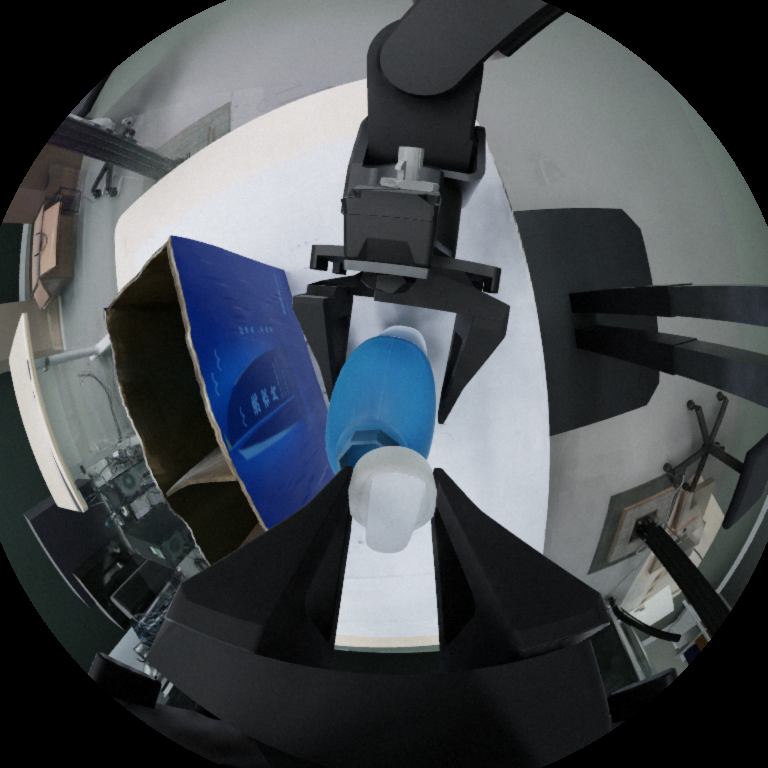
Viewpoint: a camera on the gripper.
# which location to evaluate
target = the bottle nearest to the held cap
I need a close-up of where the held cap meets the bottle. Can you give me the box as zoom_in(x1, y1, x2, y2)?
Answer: zoom_in(280, 350, 480, 550)
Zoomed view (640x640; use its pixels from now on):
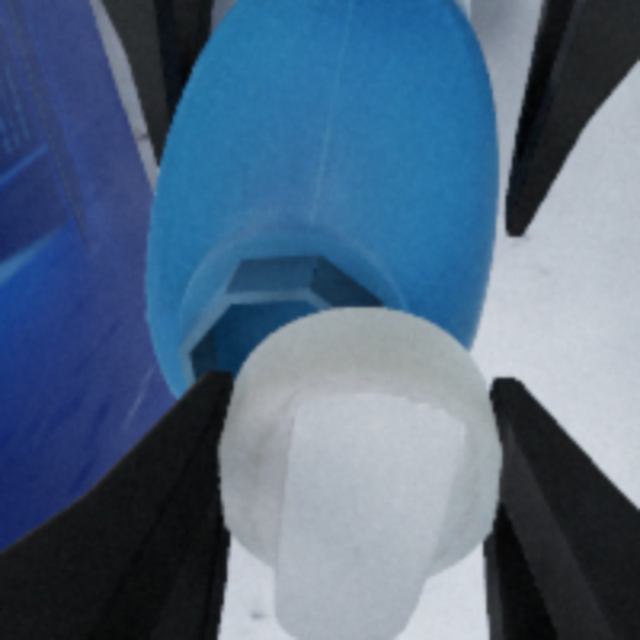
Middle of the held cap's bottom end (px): x=360, y=417
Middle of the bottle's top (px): x=281, y=381
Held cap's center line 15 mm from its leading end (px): x=359, y=498
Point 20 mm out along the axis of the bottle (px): x=250, y=476
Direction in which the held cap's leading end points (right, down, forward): [0.03, -0.30, 0.95]
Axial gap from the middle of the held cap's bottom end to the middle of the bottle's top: 2.4 mm
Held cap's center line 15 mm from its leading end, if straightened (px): x=347, y=491
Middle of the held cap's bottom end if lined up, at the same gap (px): x=278, y=391
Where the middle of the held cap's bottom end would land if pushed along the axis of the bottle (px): x=361, y=407
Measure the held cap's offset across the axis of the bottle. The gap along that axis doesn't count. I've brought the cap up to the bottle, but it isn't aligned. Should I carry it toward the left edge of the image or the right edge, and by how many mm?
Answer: The left edge, 10.3 mm
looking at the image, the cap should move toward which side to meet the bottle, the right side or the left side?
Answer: the left side
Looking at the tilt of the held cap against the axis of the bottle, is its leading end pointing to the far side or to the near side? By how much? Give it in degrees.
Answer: 3 degrees to the near side
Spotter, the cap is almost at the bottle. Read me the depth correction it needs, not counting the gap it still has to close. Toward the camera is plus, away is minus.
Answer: +1.0 mm
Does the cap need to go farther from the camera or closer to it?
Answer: Closer to the camera, by 1.0 mm.
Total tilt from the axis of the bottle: 6 degrees
